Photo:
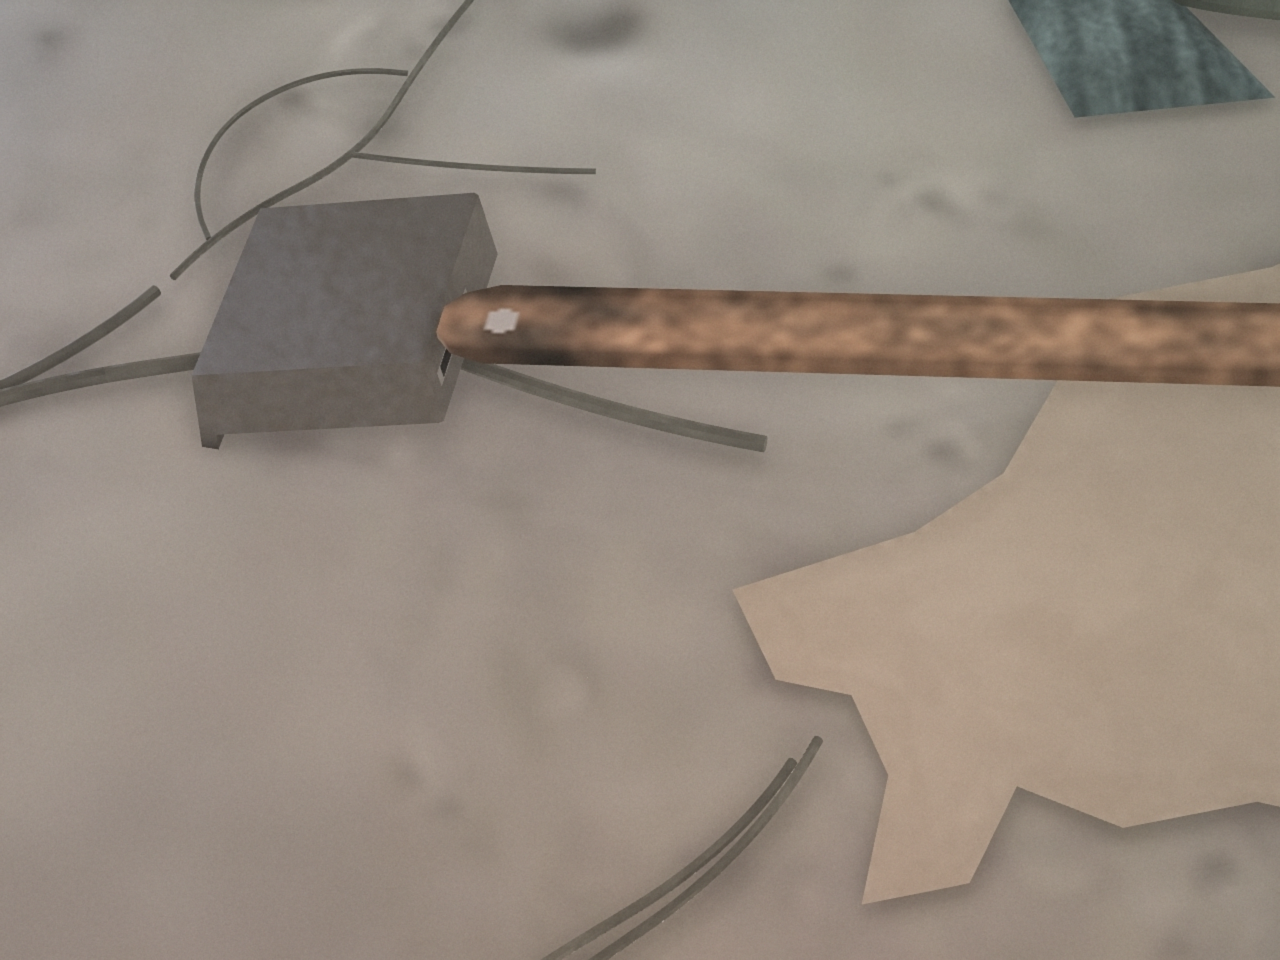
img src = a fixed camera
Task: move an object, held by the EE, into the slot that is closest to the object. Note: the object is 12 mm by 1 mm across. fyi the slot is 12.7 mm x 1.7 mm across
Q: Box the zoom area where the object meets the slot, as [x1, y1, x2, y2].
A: [300, 120, 720, 540]
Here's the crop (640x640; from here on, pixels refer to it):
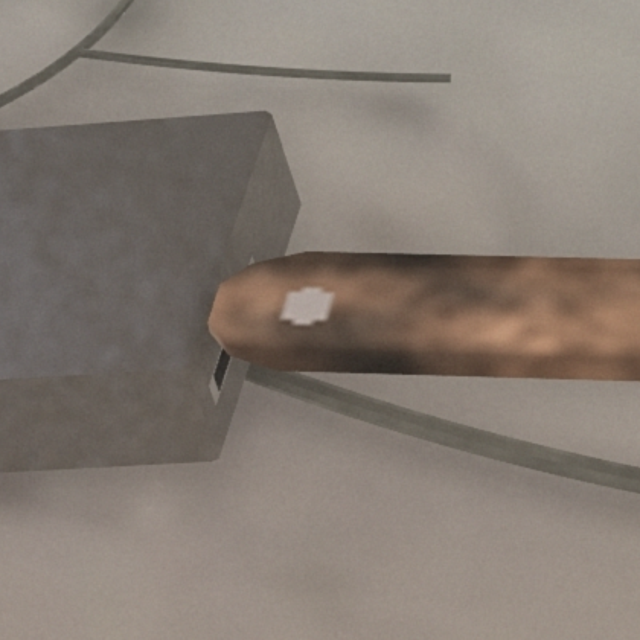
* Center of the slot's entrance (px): x=234, y=329
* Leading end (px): x=214, y=308
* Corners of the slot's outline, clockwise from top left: x=249, y=268, x=254, y=284, x=219, y=392, x=213, y=376
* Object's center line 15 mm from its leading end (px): x=409, y=313
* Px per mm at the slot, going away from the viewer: 4.3
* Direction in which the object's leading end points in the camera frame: [-0.98, -0.04, 0.21]
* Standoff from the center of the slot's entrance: 2.0 mm
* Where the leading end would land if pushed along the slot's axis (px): x=189, y=309
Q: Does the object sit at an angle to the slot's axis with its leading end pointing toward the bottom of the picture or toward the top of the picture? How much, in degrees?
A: 5 deg up
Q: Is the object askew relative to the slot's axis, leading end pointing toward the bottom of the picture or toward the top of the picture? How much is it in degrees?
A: 5 deg up
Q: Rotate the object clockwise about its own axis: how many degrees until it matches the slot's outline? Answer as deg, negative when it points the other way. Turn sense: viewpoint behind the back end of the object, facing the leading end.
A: +3
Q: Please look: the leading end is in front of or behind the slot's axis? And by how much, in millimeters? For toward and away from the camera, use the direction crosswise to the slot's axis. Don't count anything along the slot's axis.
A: 9.8 mm in front
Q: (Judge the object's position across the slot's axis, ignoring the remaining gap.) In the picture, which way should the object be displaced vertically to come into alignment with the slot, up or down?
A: Down
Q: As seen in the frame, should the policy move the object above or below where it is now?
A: Below
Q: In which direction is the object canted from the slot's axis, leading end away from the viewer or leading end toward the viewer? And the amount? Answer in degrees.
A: 4 deg toward
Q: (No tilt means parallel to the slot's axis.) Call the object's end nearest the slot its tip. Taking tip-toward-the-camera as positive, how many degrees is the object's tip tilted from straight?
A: 4 degrees
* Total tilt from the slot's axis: 6 deg
